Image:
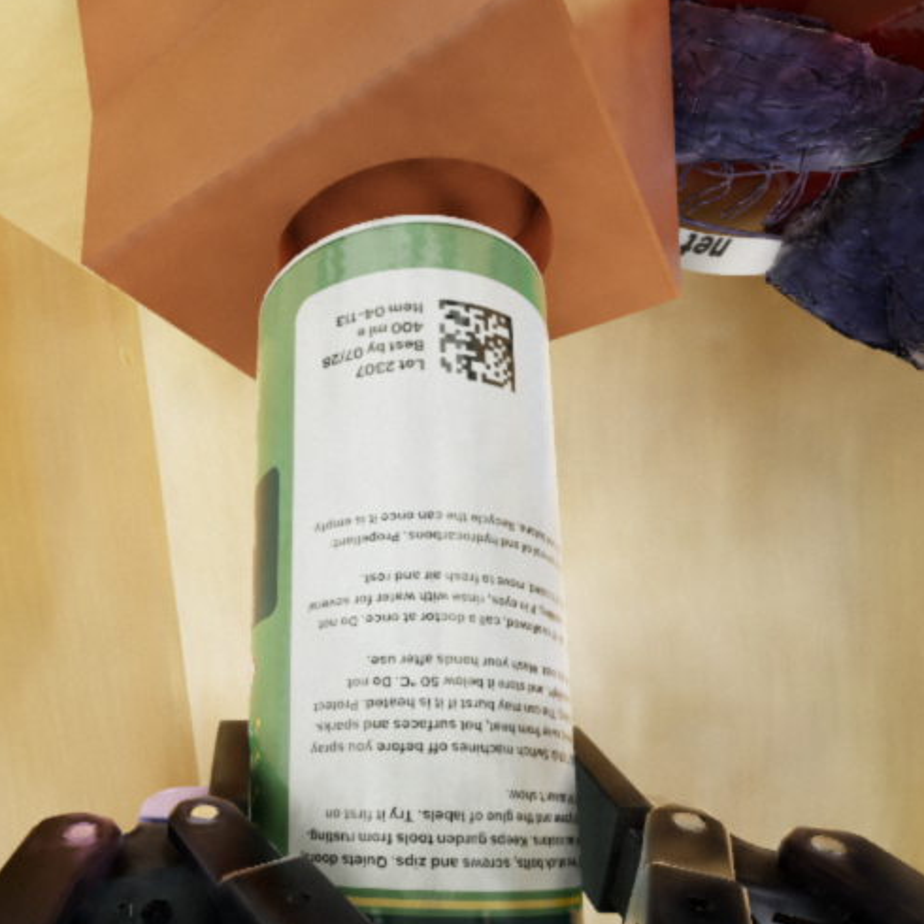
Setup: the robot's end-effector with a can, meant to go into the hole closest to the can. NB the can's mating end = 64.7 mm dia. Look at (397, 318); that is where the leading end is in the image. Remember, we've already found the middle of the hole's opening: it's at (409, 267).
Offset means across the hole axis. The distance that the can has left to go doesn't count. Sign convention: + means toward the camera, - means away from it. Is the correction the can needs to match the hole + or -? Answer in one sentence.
The correction is -.
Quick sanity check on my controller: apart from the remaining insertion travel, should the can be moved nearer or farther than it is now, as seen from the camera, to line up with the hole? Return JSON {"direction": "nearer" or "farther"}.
{"direction": "farther"}
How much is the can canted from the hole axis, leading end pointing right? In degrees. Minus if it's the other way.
-1
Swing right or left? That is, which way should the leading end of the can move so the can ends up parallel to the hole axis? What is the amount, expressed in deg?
Right, 1 deg
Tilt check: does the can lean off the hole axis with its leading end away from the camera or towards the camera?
Away
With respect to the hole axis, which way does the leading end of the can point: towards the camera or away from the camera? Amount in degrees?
Away, 3 deg
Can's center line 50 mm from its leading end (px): (400, 519)
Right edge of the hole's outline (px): (551, 255)
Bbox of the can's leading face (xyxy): [260, 208, 542, 395]
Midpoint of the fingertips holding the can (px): (390, 752)
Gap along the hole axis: 21 mm
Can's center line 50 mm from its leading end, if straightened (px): (395, 524)
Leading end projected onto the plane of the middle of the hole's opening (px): (398, 237)
